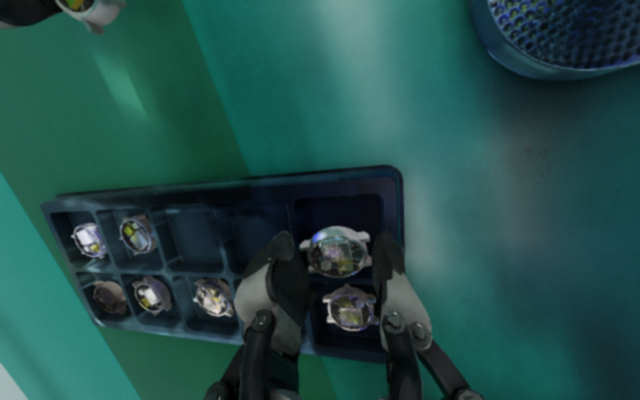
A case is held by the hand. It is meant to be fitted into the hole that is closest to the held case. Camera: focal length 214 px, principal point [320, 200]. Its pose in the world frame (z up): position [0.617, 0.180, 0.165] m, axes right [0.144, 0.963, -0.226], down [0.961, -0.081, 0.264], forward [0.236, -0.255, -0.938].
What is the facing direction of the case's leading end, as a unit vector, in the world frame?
[-0.29, -0.13, -0.95]
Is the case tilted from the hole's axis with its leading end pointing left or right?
Left
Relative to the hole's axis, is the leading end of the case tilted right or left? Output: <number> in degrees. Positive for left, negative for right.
13.5
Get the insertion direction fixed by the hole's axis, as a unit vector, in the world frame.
[0.00, 0.00, -1.00]
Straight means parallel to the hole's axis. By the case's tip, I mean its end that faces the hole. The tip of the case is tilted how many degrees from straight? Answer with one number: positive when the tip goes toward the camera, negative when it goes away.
+12.6°
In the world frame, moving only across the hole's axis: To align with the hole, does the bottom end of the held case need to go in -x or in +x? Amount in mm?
+x, 1 mm
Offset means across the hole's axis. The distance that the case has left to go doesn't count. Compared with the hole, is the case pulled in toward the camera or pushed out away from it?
Pulled in
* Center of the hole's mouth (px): [339, 239]
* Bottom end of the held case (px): [336, 247]
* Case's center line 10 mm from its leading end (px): [337, 258]
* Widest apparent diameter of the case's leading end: 56 px
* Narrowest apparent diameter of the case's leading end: 41 px
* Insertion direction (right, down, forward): [0.23, -0.26, 0.94]
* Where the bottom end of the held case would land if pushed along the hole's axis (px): [340, 237]
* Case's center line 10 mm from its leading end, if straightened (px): [334, 254]
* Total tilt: 18.4°
